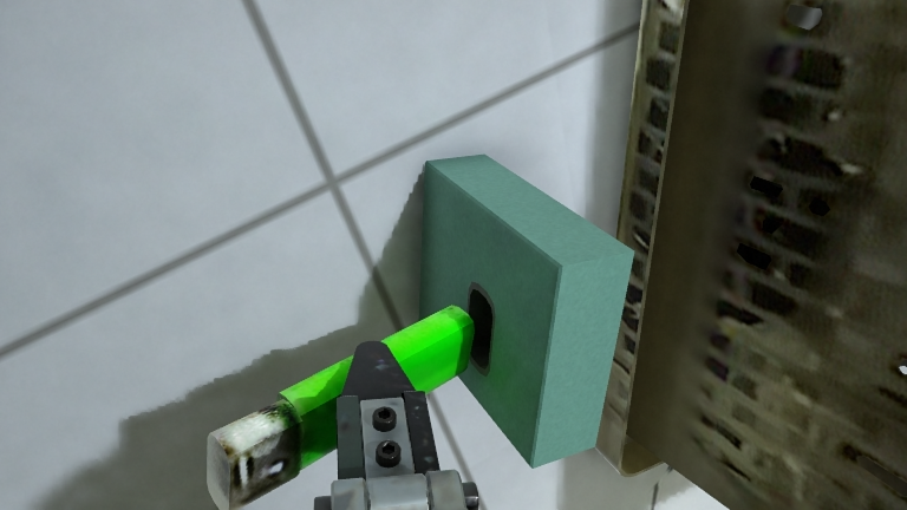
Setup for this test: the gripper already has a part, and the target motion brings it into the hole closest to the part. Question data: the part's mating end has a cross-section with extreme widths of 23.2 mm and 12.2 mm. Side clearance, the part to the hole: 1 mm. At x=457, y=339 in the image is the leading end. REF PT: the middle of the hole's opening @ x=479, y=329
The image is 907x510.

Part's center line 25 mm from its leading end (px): x=395, y=371
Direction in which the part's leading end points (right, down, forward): [0.72, -0.30, 0.62]
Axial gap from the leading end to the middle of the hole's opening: 5.6 mm
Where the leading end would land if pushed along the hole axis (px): x=473, y=335
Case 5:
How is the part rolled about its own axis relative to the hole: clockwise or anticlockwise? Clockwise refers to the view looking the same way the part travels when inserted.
Clockwise
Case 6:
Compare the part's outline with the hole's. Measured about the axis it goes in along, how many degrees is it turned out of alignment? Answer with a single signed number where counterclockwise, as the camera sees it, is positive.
-8 degrees
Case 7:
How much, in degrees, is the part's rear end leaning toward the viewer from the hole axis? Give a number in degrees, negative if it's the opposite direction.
13
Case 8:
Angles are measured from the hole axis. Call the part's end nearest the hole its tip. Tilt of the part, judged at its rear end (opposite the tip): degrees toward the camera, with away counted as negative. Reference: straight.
13°
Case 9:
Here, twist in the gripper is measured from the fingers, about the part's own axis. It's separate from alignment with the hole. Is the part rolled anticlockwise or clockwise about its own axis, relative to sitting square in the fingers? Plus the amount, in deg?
6 deg clockwise
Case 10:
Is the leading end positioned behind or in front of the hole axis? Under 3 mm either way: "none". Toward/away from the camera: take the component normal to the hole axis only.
Behind
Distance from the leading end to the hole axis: 5.2 mm
